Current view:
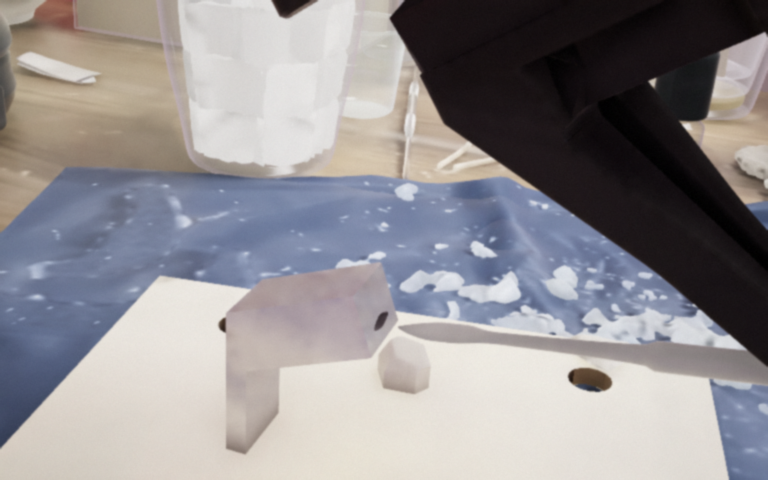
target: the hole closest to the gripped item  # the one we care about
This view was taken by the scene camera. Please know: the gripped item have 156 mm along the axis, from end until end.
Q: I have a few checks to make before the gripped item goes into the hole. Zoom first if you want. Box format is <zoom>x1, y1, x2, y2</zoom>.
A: <zoom>350, 210, 560, 420</zoom>
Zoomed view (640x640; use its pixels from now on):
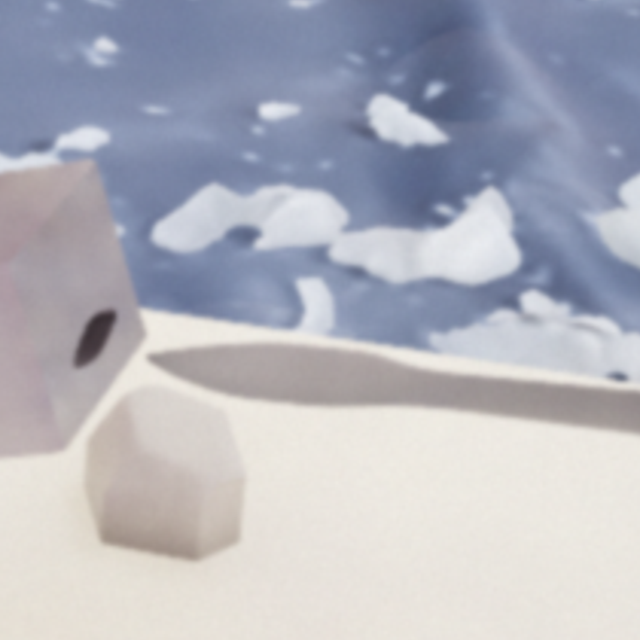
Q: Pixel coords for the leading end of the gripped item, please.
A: [146, 356]
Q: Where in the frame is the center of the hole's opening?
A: [94, 337]
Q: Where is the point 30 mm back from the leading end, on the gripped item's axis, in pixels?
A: [589, 410]
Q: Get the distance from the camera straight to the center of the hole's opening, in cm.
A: 19.5 cm
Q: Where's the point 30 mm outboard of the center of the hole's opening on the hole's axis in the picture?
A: [543, 282]
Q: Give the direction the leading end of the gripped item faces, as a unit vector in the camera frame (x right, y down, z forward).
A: [-0.87, -0.06, 0.49]
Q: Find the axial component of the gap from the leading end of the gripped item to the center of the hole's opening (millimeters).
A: 3.2 mm
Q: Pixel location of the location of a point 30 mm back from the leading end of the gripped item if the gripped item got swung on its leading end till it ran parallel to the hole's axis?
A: [600, 303]
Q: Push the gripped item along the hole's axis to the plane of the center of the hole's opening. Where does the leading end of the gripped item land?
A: [101, 361]
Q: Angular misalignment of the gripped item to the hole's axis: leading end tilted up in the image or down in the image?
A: Up
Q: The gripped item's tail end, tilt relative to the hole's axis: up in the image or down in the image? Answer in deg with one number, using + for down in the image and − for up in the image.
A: 12
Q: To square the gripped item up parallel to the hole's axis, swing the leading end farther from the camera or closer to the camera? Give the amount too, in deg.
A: Closer, 5°
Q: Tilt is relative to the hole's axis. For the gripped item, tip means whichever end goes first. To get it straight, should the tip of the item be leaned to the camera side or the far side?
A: Lean it 5° to the camera side.
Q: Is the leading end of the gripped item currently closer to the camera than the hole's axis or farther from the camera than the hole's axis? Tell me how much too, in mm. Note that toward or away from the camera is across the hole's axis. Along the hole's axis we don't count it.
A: Farther, 0.6 mm
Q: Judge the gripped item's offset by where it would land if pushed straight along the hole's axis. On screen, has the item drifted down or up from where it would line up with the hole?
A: Down
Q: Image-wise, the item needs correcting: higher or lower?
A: Higher
